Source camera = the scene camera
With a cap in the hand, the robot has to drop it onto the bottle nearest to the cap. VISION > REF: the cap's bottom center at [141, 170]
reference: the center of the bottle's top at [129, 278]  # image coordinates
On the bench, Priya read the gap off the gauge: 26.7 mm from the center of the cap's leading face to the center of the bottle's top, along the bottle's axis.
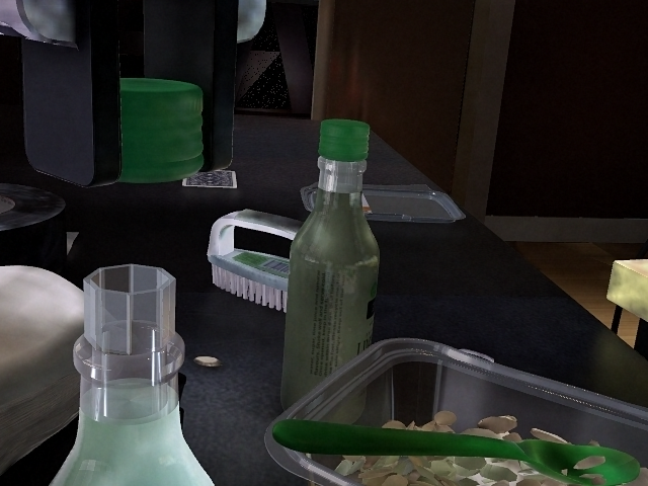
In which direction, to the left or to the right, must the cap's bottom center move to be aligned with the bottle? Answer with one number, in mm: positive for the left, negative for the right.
2.4
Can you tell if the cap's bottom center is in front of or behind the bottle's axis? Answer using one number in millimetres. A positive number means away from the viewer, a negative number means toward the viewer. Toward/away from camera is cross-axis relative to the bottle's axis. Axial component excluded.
-7.2
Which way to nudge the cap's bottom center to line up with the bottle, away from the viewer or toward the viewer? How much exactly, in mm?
7.2 mm away
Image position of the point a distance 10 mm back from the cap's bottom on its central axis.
[141, 123]
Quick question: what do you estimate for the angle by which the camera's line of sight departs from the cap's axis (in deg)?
77
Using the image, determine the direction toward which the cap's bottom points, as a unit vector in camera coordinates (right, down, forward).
[-0.06, 0.95, 0.30]
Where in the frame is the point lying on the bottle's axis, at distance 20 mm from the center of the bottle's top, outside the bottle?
[130, 193]
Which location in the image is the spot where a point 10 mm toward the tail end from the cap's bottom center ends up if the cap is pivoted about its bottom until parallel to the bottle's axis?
[142, 123]
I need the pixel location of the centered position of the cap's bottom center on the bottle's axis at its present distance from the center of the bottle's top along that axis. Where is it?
[130, 163]
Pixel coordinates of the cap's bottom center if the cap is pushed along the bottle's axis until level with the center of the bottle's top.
[141, 290]
